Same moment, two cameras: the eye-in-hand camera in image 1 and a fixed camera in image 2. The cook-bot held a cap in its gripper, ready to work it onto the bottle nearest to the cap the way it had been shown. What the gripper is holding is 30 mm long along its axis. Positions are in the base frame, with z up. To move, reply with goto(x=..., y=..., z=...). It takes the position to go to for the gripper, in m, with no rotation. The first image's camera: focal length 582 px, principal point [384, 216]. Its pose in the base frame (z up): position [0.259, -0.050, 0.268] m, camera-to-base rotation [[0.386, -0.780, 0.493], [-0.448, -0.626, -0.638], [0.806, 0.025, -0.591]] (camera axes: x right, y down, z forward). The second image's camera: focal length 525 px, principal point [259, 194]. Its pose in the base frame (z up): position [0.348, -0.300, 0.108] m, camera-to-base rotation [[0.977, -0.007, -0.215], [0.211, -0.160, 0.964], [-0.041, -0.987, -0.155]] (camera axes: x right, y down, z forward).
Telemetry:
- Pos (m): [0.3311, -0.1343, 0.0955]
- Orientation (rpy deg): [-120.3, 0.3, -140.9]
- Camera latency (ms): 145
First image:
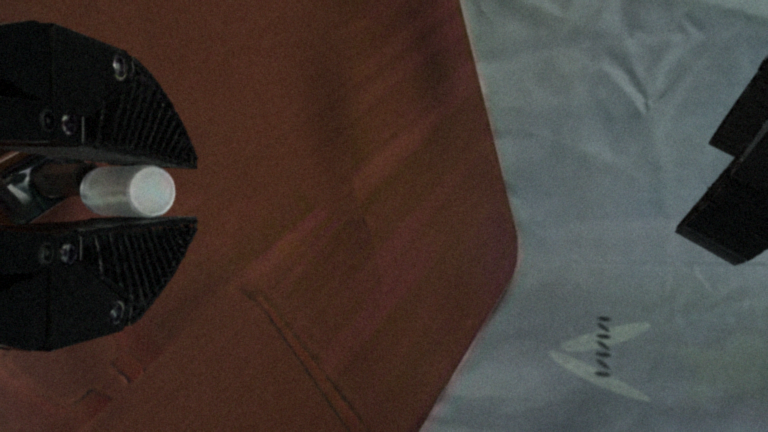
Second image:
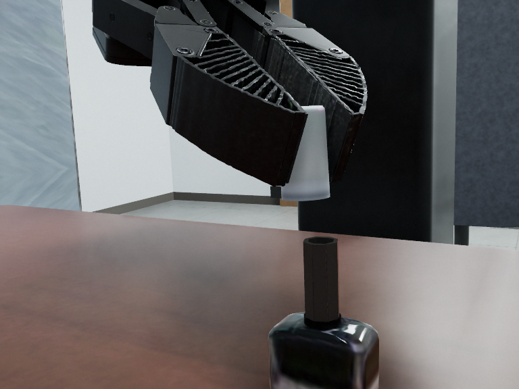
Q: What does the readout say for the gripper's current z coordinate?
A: 0.0955 m

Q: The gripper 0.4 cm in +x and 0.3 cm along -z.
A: goto(x=0.3351, y=-0.1343, z=0.0925)
